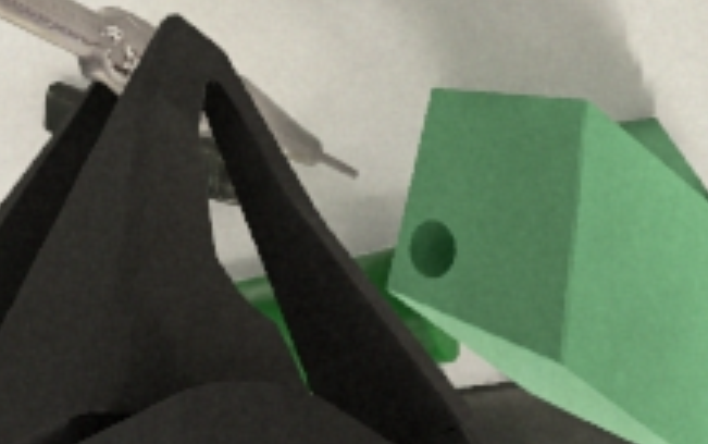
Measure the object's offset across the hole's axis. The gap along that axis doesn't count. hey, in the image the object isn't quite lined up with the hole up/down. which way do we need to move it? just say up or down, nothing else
down
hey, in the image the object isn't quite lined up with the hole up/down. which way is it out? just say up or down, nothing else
up
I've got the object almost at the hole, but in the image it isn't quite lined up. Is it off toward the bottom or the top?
top
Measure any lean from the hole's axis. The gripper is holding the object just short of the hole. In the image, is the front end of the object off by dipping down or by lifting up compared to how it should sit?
up
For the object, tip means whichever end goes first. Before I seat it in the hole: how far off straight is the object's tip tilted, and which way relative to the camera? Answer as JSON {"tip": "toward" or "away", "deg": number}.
{"tip": "away", "deg": 16}
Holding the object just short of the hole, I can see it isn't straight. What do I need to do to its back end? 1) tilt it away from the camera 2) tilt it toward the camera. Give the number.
1
